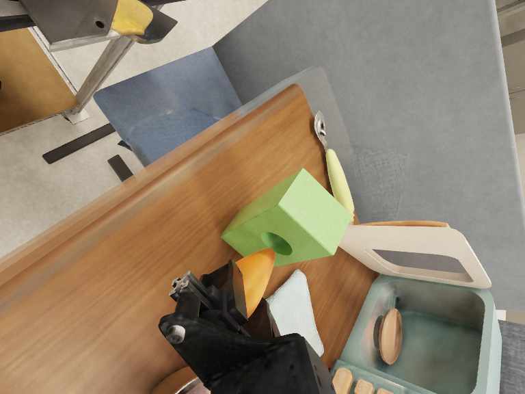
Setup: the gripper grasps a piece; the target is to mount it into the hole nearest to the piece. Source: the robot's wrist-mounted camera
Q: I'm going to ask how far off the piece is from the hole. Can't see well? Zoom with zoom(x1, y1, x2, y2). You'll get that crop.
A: zoom(200, 200, 300, 300)
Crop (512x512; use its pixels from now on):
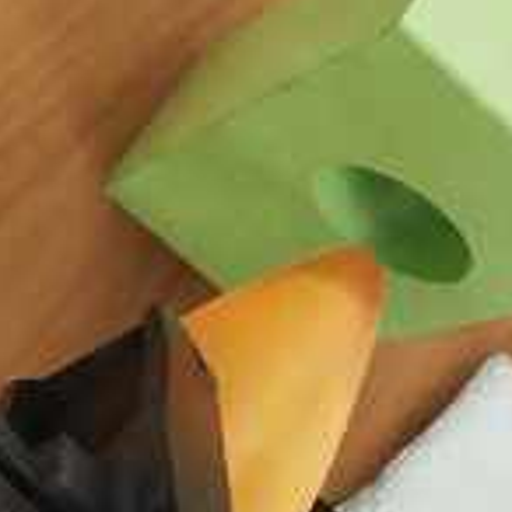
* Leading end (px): (371, 255)
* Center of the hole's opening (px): (390, 225)
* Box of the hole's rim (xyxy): [312, 163, 472, 283]
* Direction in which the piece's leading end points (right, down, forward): [0.62, -0.60, 0.51]
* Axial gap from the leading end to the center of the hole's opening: 4.0 mm
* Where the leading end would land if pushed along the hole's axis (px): (385, 233)
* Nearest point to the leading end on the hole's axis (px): (376, 247)
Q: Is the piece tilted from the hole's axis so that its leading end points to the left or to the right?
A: Right
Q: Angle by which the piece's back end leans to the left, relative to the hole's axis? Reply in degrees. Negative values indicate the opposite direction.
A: 8.2
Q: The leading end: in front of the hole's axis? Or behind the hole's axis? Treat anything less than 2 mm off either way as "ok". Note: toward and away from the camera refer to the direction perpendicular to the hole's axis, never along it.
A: Behind
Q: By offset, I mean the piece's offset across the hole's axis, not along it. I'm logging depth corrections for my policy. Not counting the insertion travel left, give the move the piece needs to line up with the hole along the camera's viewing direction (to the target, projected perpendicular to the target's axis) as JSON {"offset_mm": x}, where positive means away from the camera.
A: {"offset_mm": -3.1}
